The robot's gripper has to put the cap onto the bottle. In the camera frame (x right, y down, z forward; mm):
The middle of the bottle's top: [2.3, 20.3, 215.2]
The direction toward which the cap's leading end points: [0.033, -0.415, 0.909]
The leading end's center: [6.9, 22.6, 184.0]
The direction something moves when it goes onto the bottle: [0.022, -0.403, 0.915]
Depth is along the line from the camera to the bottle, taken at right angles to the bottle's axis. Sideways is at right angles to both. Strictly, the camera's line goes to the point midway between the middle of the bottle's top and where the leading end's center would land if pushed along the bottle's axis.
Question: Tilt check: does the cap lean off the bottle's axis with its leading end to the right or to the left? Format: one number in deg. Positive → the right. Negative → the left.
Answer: 1

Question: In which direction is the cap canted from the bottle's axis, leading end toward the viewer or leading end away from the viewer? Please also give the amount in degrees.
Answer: Toward, 1°

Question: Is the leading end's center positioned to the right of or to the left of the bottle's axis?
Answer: Right

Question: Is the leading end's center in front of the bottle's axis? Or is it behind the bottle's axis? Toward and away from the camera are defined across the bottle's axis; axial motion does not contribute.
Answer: In front
